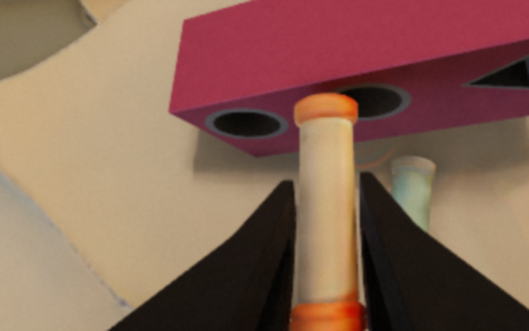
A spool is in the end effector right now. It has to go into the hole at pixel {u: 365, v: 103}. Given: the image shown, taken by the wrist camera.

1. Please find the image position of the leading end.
(325,104)
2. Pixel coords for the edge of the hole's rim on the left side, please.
(328,104)
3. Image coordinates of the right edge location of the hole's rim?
(402,102)
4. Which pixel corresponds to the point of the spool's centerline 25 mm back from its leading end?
(327,191)
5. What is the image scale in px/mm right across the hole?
3.0
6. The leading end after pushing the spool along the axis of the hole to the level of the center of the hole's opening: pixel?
(325,81)
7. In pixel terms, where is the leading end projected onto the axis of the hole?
(366,124)
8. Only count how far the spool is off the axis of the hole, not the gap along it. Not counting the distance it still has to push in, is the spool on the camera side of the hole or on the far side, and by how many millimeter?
On the camera side, 16.6 mm.
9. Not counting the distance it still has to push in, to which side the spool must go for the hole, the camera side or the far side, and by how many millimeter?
To the far side, 16.6 mm.
